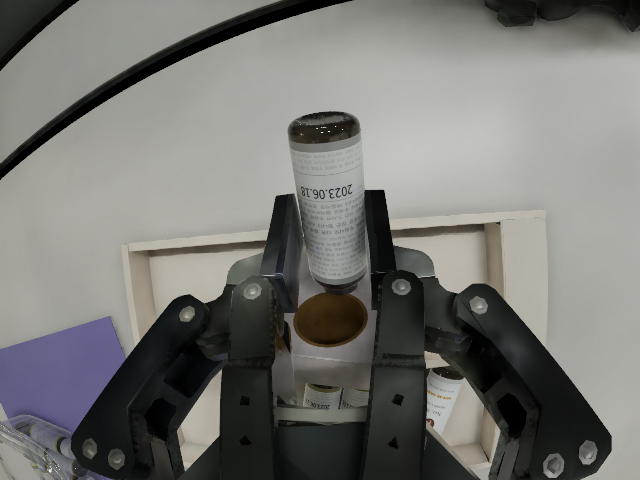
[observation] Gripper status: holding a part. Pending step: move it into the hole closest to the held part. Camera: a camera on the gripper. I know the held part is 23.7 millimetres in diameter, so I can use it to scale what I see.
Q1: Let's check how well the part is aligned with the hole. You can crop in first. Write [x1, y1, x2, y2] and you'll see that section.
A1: [160, 40, 530, 410]
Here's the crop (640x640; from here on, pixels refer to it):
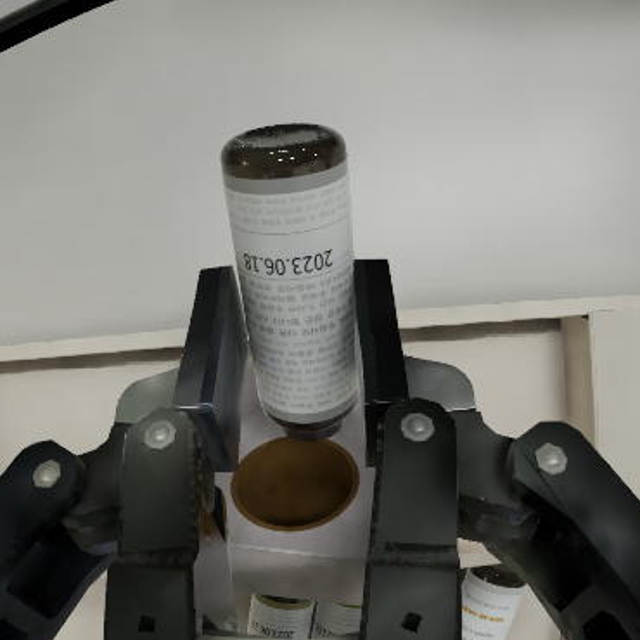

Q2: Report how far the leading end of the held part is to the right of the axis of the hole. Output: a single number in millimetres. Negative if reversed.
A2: +6

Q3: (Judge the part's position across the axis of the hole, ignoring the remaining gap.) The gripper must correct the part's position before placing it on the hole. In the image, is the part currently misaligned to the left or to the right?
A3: To the right

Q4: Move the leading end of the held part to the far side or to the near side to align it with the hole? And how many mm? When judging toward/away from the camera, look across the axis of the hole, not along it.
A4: 8 mm to the near side

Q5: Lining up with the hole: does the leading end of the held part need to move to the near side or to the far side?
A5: near side

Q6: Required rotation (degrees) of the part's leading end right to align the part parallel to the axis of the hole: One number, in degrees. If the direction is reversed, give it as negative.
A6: +1

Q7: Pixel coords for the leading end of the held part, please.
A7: (311, 418)

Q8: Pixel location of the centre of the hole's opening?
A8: (294, 479)

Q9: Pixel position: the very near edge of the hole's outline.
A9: (300, 526)

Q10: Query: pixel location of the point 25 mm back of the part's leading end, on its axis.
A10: (303, 333)

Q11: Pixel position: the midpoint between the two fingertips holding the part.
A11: (300, 296)

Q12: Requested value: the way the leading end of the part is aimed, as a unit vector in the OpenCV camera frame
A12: [0.11, 0.82, 0.57]

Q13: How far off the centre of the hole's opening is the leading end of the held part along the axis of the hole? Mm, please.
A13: 12 mm

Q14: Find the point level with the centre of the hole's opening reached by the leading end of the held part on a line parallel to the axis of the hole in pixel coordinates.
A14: (316, 453)
